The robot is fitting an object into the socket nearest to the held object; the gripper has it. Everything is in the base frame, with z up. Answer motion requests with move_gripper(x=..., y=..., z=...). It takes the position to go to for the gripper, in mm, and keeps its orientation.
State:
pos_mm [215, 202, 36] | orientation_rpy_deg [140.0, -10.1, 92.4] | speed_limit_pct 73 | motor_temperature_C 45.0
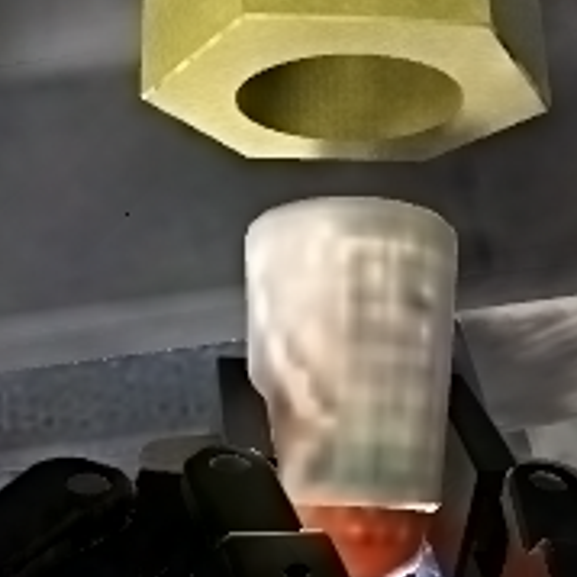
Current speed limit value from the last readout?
73%
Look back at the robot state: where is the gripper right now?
[215, 202, 36]
